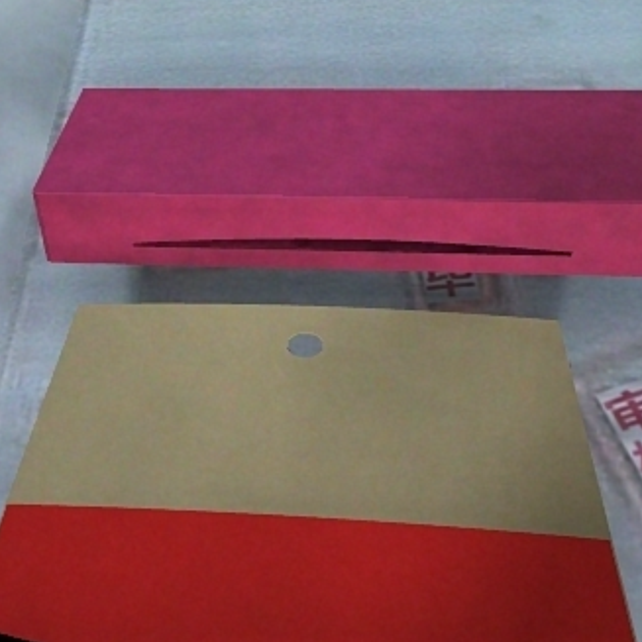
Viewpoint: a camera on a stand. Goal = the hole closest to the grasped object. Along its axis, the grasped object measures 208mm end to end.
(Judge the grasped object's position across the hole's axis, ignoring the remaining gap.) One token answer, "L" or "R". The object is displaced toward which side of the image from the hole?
L
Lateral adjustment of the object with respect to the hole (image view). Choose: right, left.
Right
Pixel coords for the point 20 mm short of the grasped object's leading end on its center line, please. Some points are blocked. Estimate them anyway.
[304, 412]
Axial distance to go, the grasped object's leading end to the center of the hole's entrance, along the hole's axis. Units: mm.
17.6 mm
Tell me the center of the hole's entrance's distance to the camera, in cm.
14.8 cm
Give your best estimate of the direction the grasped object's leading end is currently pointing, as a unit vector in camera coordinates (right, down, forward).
[0.11, -0.62, 0.77]
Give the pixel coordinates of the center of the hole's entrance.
[346, 245]
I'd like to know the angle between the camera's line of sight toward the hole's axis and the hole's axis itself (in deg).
37
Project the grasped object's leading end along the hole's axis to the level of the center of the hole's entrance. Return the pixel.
[314, 237]
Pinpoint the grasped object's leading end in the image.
[311, 308]
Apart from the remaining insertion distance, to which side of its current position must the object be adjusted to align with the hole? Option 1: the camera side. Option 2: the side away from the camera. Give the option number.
2
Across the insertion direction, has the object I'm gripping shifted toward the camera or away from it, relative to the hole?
It has shifted toward the camera.
